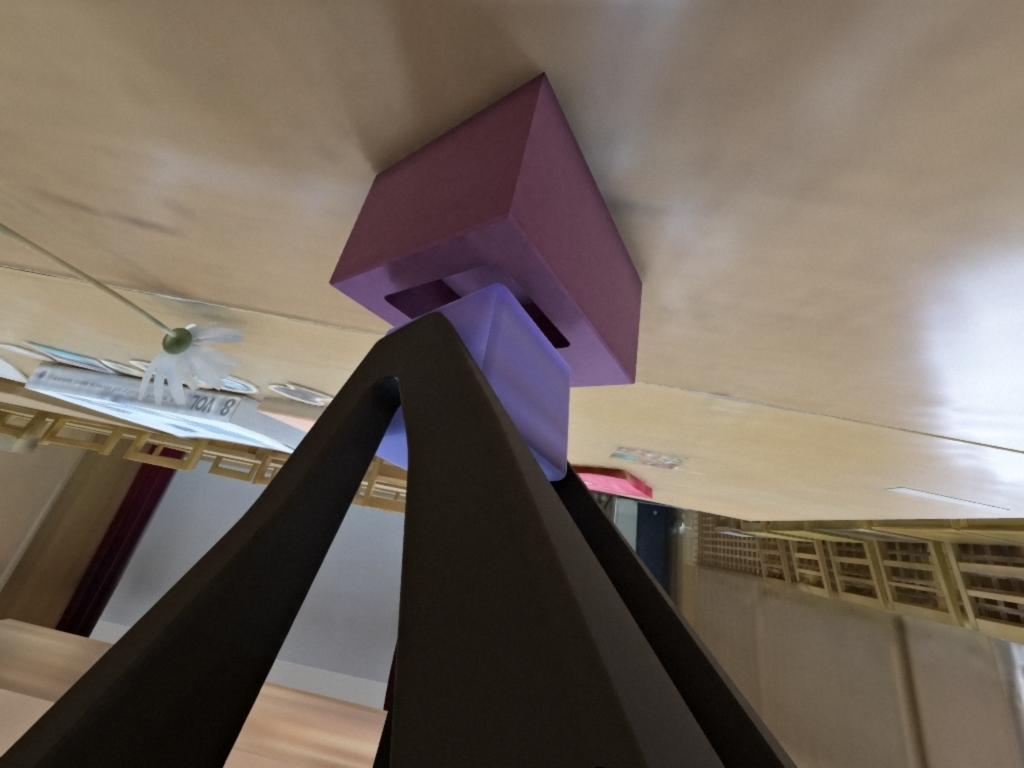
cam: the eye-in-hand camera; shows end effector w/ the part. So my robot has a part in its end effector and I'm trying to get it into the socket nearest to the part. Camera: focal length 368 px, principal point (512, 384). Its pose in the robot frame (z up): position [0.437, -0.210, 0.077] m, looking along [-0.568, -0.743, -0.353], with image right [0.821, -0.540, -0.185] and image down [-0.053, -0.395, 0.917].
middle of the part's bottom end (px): (481, 347)
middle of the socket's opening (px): (479, 322)
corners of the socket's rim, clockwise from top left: (380, 297), (498, 261), (573, 346), (468, 359)
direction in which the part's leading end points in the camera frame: [0.12, -0.83, 0.54]
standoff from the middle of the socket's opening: 8 mm
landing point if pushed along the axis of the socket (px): (489, 315)
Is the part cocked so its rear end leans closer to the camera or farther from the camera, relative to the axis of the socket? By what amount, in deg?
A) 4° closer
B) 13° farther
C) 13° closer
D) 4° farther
C
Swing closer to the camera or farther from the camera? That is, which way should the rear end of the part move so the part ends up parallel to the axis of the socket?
farther
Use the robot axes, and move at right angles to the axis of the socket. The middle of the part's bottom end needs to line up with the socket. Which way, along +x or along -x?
-x
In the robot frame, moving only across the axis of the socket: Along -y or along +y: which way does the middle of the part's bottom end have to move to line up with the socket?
-y
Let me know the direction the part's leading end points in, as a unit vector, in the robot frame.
[-0.17, -0.14, -0.98]
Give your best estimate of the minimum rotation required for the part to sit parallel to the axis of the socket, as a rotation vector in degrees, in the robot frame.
[8, -10, 0]
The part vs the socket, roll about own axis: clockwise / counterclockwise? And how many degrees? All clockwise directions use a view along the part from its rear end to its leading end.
counterclockwise, 1°
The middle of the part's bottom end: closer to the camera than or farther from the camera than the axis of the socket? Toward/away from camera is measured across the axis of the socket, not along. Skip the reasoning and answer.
closer
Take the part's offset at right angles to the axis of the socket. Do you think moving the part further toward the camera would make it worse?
Yes
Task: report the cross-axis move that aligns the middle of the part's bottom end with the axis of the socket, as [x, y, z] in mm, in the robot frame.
[-4.2, -1.7, 0.0]
